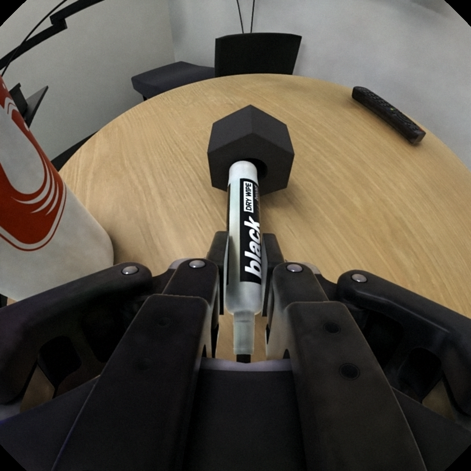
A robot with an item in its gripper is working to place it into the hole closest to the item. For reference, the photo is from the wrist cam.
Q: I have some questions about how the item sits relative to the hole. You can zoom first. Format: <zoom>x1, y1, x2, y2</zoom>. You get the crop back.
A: <zoom>160, 120, 330, 290</zoom>
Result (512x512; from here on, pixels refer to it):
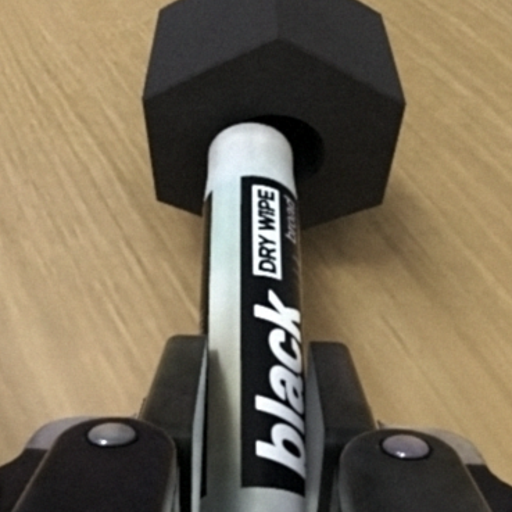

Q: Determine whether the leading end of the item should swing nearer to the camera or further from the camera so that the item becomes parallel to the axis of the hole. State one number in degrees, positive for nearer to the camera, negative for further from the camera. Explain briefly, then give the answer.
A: Leading end at (250, 154)
50 mm back along its center line: (251, 337)
If it were straight, that would be at (249, 349)
The difference has a component of 11.6 px nearer to the camera
At about 2.87 px/mm, that's 11.6 / 2.87 = 4.0 mm
Its back end leans asin(4.0 / 50) = 5° that way, so its leading end points further from the camera
Final answer: 5

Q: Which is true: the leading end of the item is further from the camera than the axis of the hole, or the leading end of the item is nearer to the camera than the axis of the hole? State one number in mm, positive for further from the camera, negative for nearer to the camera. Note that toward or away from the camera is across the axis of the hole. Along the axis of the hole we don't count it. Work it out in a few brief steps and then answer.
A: Leading end at (250, 154), hole at (272, 154)
Gap along the axis ≈ 2.0 mm
Pushed straight in, it lands at (250, 148)
Its miss has a component of 6.1 px nearer to the camera
Scale that way ≈ 3.19 px/mm
Offset = 6.1 / 3.19 = 1.9 mm
Final answer: -1.9
